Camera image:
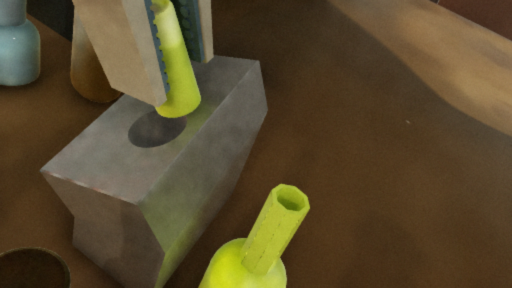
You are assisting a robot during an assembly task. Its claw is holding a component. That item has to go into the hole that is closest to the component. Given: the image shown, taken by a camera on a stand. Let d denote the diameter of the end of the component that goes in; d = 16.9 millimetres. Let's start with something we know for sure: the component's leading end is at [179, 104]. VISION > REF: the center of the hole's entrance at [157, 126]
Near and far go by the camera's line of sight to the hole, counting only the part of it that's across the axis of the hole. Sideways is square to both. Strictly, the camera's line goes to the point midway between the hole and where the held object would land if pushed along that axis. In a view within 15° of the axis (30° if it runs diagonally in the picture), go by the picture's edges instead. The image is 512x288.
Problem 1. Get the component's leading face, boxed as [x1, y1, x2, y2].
[156, 90, 201, 118]

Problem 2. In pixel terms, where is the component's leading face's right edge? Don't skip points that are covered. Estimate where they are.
[200, 96]

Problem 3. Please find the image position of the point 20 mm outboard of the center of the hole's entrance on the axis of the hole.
[136, 78]

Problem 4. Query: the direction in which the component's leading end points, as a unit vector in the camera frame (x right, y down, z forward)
[0.16, 0.72, 0.67]

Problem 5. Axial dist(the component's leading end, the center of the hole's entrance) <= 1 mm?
yes

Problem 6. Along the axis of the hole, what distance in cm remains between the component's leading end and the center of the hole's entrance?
0.05 cm

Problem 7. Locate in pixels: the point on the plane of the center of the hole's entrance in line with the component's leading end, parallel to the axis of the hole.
[179, 105]

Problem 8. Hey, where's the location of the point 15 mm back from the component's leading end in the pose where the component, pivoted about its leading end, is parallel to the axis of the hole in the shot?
[166, 69]

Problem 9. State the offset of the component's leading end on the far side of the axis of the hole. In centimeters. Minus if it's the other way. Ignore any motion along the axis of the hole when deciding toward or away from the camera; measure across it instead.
0.80

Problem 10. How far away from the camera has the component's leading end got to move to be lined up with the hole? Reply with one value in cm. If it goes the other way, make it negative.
-0.80

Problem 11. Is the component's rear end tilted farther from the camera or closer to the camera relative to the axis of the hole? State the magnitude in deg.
closer, 1°

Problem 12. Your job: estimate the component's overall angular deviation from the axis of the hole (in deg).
1°
